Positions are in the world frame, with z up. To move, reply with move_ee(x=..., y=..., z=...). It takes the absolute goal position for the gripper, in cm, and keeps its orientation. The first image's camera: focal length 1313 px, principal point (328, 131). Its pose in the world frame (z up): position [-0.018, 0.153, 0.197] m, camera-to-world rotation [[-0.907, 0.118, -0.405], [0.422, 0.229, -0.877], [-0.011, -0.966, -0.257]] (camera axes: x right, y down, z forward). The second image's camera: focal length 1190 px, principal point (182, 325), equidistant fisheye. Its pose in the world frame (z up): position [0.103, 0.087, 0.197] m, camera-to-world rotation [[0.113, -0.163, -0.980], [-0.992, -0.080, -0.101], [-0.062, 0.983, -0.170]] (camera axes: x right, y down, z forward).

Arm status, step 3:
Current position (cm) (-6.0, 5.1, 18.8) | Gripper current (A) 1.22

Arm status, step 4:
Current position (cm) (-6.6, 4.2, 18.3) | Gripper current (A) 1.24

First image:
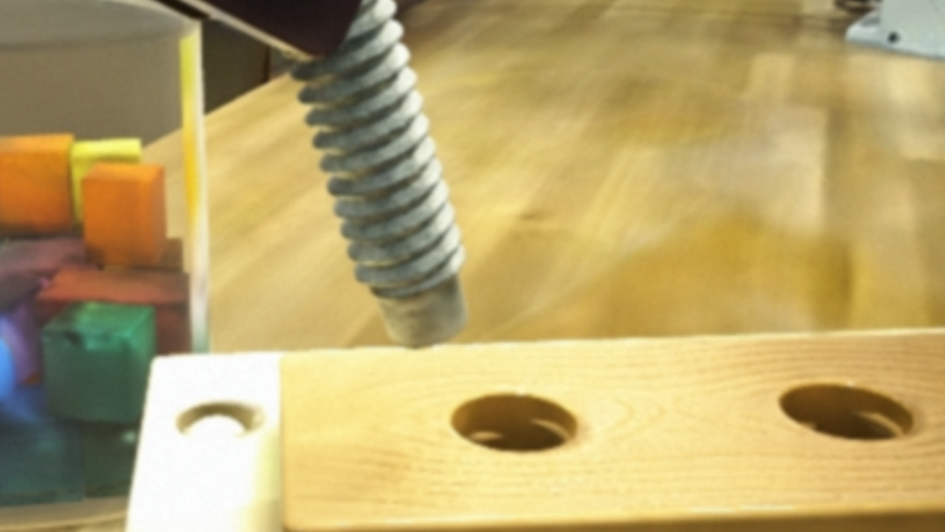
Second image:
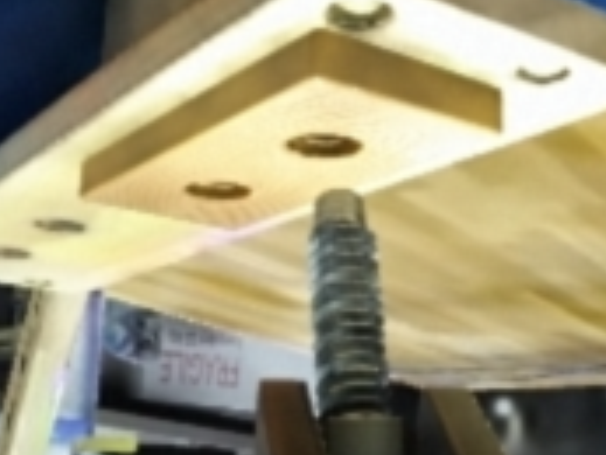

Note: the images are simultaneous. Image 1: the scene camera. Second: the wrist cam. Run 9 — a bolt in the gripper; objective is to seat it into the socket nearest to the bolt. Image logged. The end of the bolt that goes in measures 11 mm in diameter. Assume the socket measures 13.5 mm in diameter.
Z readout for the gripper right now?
18.3

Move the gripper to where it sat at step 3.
move_ee(x=-6.0, y=5.1, z=18.8)
